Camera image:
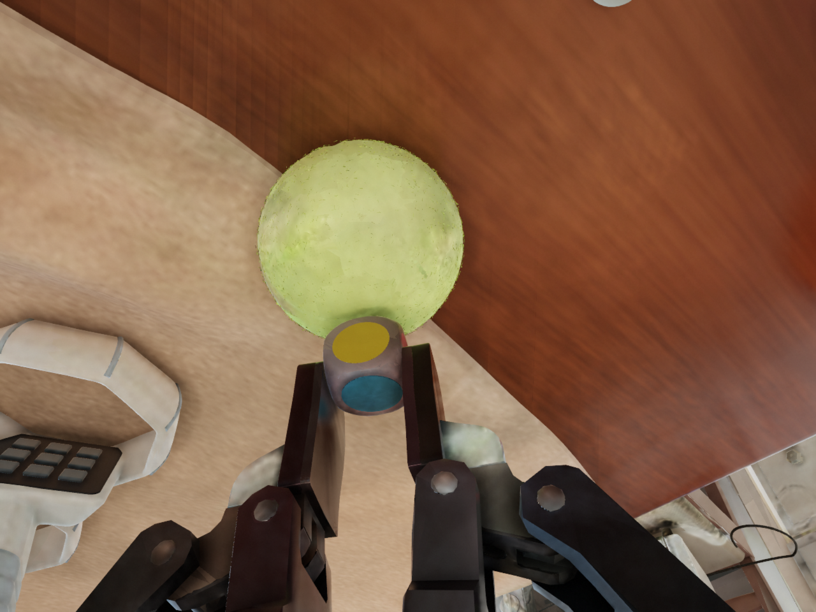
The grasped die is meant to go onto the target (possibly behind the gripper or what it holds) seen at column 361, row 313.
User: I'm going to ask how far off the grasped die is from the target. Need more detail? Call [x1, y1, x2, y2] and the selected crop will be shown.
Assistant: [260, 230, 460, 430]
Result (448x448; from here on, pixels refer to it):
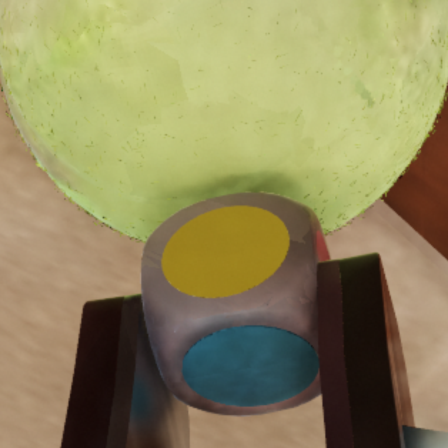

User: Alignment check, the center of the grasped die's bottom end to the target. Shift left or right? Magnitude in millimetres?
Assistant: 2 mm left

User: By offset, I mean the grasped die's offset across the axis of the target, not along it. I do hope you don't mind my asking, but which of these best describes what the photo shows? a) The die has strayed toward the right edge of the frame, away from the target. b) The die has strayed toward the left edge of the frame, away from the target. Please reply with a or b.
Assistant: a

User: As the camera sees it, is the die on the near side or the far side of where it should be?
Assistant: the far side

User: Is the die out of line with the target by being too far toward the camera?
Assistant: No

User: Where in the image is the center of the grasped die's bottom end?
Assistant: [244, 246]

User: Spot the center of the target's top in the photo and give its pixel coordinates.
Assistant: [227, 186]

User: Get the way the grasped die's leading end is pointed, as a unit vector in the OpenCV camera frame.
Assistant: [-0.06, -0.67, 0.74]

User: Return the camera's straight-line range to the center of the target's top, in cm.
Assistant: 16.7 cm

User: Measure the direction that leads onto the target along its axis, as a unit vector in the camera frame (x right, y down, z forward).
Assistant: [-0.06, -0.67, 0.74]

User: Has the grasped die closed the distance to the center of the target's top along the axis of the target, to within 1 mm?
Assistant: no

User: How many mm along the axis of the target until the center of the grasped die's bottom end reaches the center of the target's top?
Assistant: 8 mm

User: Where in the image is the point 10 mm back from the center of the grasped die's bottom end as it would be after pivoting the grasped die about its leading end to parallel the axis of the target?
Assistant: [245, 307]

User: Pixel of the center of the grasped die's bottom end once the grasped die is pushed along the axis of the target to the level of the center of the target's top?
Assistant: [243, 201]

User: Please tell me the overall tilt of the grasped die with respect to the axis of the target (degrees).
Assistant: 0
